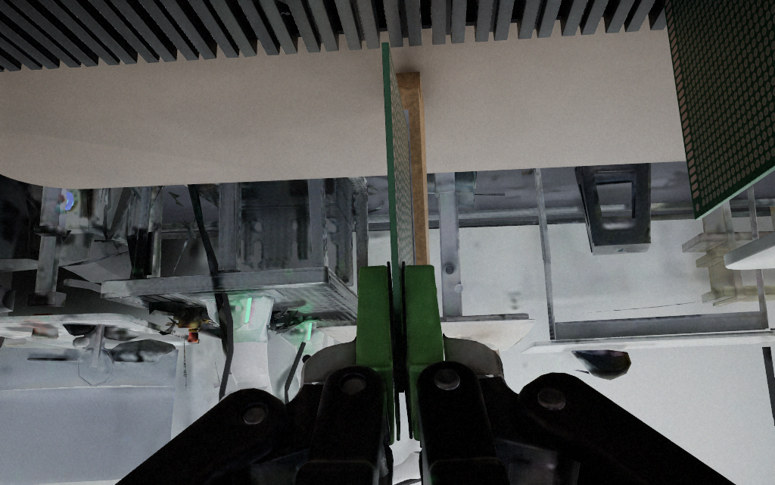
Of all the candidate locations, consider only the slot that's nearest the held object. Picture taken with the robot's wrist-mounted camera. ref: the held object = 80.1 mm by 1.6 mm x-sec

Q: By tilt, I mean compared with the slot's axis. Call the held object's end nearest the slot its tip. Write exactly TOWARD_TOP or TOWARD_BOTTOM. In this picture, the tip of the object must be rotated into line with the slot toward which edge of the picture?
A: TOWARD_TOP
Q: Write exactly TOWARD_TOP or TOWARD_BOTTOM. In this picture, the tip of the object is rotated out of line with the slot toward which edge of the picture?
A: TOWARD_BOTTOM
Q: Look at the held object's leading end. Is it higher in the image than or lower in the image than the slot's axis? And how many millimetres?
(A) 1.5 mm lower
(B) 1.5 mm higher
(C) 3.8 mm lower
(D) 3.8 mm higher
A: D
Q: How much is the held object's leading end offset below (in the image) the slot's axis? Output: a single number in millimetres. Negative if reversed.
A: -3.8
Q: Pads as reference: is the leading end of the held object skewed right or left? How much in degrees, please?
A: right, 2°
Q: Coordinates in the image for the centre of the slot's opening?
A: (408, 231)
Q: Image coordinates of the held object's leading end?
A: (409, 223)
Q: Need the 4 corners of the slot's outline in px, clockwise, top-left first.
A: (398, 134), (408, 133), (418, 327), (408, 327)
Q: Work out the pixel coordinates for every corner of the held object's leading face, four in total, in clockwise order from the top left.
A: (403, 127), (407, 127), (415, 318), (412, 319)
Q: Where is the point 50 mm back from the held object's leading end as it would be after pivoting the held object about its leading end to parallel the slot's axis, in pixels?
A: (404, 230)
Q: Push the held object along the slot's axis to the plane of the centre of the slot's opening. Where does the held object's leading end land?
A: (410, 222)
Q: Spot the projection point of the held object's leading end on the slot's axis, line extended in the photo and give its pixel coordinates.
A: (408, 232)
